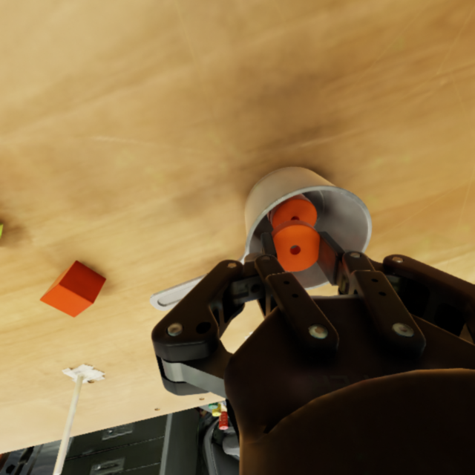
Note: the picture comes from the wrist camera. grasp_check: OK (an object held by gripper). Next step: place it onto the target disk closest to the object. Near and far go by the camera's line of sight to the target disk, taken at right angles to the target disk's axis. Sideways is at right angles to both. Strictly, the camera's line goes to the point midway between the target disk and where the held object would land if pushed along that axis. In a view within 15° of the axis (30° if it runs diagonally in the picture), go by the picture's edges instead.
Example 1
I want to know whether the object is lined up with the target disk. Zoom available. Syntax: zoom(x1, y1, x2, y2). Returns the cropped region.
zoom(220, 200, 330, 310)
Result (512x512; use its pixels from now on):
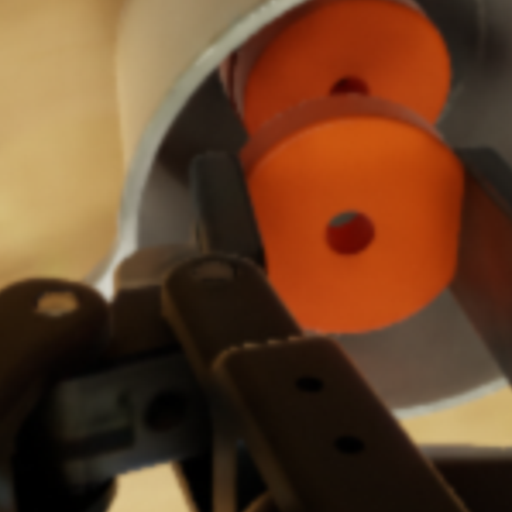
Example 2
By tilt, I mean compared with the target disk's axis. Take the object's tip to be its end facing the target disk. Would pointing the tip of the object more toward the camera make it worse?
No
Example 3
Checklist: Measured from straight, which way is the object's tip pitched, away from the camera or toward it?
The tip is pitched 11.0° away from the camera.
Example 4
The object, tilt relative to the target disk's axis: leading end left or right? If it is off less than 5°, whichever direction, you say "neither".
neither
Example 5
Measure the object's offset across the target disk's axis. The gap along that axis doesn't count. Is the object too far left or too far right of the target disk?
left
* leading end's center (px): [338, 202]
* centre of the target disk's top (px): [348, 95]
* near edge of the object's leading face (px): [286, 107]
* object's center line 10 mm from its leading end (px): [352, 231]
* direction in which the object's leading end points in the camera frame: [0.01, -0.41, 0.91]
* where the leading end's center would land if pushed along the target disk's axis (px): [298, 121]
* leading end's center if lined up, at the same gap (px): [394, 174]
